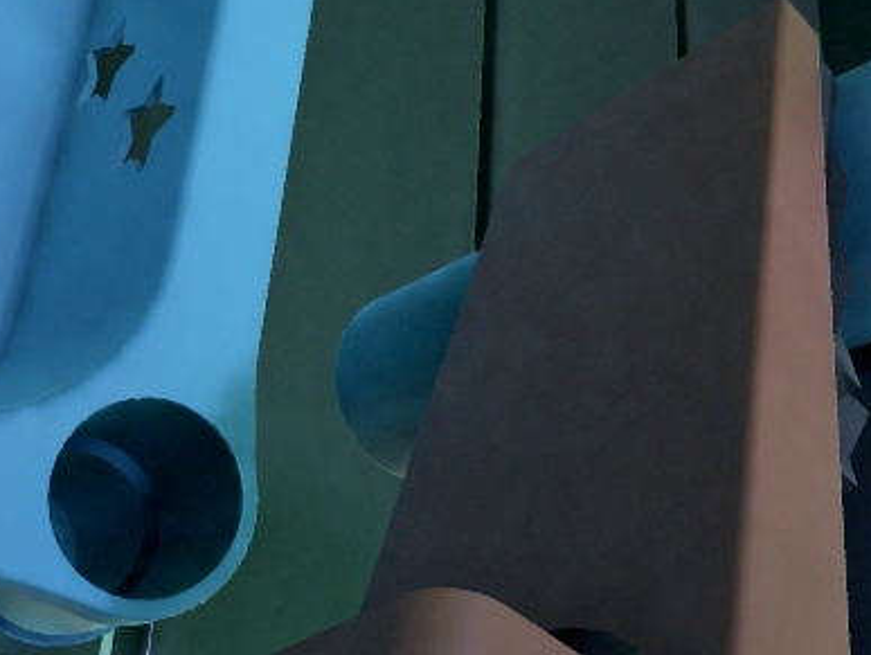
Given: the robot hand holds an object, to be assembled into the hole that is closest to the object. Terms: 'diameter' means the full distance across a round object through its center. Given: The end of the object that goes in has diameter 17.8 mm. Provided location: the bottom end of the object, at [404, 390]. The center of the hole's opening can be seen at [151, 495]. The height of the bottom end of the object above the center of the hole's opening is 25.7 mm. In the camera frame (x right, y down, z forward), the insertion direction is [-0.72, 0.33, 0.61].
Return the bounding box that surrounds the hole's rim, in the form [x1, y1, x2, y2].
[49, 397, 242, 599]

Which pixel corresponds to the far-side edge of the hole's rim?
[237, 462]

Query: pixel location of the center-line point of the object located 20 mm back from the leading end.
[559, 328]

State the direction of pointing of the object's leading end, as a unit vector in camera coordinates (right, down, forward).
[-0.78, 0.35, 0.52]

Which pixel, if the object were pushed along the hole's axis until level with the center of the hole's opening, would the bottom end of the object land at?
[259, 447]

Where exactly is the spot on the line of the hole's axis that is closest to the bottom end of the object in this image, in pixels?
[294, 440]

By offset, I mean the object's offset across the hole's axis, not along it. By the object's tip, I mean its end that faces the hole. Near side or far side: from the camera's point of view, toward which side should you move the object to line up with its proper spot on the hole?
Near side

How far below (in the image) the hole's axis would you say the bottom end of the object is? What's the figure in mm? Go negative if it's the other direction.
-0.5

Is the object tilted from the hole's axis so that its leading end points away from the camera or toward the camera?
Toward

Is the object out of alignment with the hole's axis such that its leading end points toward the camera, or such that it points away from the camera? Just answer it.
Toward
